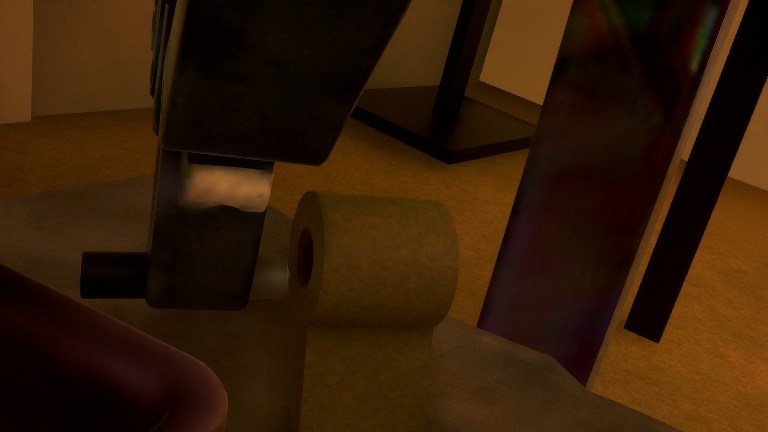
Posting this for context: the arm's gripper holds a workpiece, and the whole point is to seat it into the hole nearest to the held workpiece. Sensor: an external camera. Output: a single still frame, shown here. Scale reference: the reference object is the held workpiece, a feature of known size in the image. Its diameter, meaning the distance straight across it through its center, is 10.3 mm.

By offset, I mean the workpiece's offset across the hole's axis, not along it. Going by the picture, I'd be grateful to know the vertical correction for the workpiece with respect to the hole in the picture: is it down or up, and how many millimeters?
Up, 4.4 mm
